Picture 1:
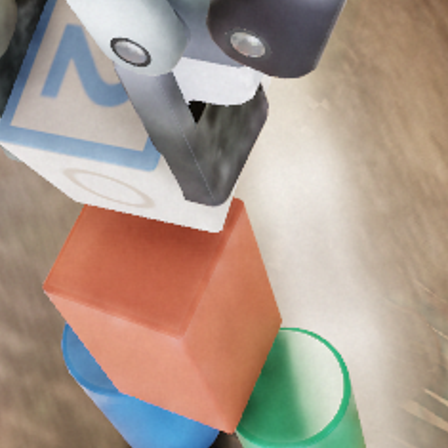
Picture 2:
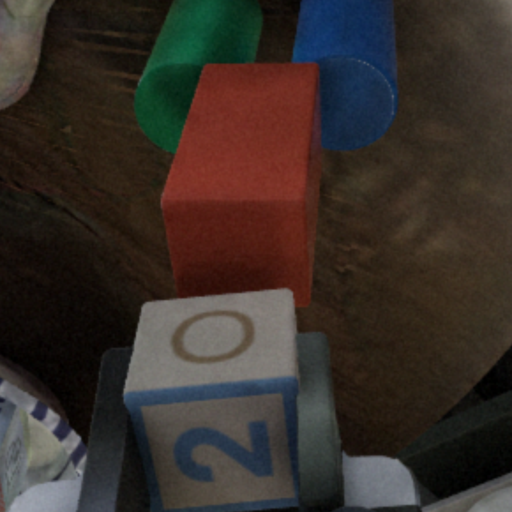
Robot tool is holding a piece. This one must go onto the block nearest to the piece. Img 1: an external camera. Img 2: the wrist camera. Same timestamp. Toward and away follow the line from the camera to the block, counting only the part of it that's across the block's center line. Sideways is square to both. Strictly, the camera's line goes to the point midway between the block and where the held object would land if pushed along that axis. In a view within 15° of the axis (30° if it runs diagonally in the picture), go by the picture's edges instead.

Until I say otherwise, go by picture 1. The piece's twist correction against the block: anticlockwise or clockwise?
The twist correction is clockwise.
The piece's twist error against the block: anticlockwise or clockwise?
The twist error is anticlockwise.
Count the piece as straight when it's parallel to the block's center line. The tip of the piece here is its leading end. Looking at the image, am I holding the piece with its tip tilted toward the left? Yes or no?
No
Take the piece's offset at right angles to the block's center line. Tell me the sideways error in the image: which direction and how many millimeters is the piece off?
Right, 13 mm
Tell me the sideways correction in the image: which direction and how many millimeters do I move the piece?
Left, 13 mm
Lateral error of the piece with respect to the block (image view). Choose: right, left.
Right
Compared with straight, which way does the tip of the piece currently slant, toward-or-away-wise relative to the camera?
Away from the camera
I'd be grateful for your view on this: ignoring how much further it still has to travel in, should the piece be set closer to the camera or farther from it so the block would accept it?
closer
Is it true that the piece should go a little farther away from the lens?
No
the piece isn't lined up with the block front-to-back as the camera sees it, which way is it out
back, away from the camera
